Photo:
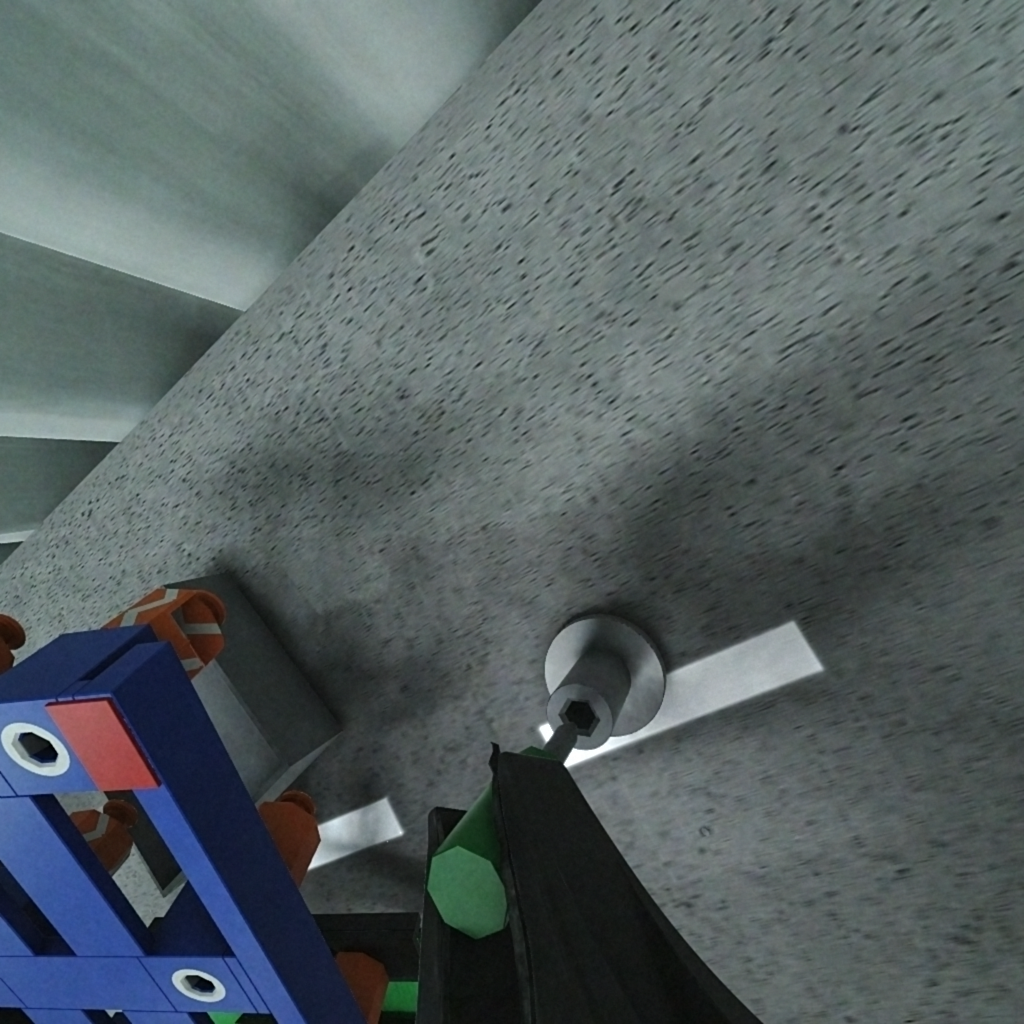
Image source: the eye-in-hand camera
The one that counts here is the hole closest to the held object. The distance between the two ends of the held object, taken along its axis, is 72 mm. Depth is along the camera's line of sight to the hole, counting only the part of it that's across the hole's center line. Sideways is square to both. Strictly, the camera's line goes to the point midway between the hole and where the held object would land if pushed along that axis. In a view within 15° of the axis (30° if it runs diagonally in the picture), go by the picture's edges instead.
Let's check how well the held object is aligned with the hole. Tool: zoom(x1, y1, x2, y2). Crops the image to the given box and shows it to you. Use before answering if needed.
zoom(520, 700, 620, 800)
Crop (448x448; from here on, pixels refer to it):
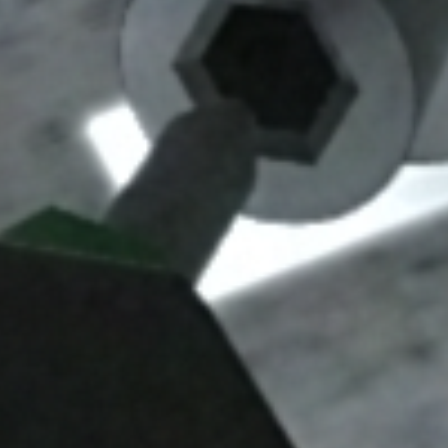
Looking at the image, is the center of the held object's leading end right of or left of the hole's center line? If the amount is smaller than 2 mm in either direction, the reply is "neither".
neither
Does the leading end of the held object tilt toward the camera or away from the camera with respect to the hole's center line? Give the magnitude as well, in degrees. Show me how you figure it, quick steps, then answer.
If it were straight, the held object would be seen about 31° from end-on
It's seen about 29° from end-on
Its back end leans 31 - 29 = 2° toward the camera, so its leading end points away from the camera
Answer: away, 2°
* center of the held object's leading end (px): (234, 118)
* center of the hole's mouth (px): (264, 77)
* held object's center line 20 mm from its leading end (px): (146, 255)
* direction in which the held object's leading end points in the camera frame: [0.37, -0.04, 0.93]
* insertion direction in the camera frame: [0.37, -0.08, 0.92]
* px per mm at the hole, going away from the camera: 12.7
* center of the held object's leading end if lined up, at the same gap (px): (242, 115)
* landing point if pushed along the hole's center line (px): (256, 80)
